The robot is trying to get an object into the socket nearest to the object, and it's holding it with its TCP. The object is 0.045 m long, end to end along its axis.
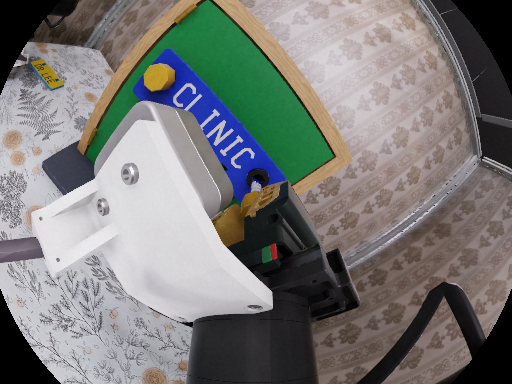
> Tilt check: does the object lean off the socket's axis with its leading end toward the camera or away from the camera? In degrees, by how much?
toward, 3°
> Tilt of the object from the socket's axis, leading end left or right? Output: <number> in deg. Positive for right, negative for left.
0
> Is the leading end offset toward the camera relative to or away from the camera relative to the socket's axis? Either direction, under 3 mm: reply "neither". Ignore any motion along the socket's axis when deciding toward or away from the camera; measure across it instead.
neither
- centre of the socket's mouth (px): (257, 180)
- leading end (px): (255, 184)
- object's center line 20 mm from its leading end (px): (256, 196)
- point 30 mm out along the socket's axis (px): (258, 195)
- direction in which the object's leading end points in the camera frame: [-0.01, -0.57, 0.82]
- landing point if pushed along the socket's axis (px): (255, 180)
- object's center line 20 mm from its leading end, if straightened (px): (256, 195)
